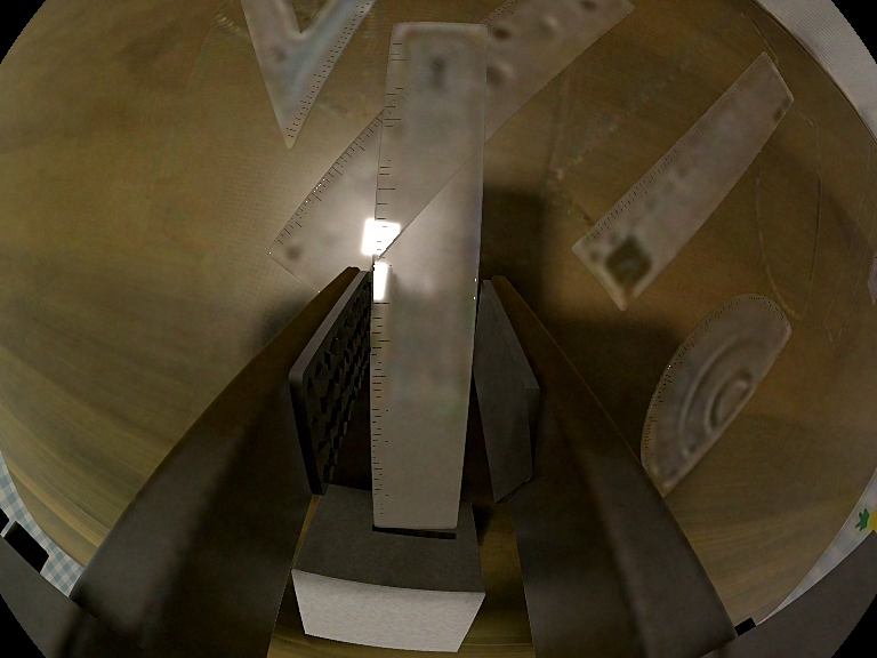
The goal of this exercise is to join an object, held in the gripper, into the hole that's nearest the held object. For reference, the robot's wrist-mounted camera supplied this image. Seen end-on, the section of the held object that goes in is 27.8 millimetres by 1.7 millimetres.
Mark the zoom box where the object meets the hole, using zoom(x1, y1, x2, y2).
zoom(190, 208, 640, 658)
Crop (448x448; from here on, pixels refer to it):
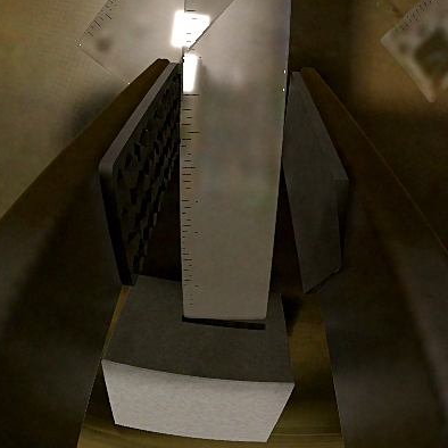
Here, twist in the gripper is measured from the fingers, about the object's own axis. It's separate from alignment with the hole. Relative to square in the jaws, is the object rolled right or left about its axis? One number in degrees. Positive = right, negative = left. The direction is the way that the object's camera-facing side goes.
0.4
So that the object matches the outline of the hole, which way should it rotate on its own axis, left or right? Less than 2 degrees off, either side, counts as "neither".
neither
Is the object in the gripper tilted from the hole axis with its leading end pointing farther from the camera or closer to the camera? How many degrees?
Closer, 3.2 degrees
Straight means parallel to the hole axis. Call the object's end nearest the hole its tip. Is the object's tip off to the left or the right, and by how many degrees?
The right, 6.0°
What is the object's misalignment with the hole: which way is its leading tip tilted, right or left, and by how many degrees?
Right, 6.0 degrees
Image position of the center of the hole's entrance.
(223, 323)
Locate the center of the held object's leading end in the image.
(224, 318)
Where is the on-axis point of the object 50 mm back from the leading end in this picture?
(229, 185)
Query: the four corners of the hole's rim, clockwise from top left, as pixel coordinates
(182, 314), (265, 323), (266, 330), (180, 321)
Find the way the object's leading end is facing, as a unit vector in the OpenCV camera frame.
[-0.05, 0.98, 0.18]
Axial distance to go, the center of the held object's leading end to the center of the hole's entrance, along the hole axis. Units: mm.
2.9 mm
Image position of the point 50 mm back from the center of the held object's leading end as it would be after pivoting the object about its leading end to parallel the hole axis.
(247, 191)
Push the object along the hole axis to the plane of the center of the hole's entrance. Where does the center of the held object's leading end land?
(223, 324)
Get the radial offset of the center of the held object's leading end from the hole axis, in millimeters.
0.4 mm
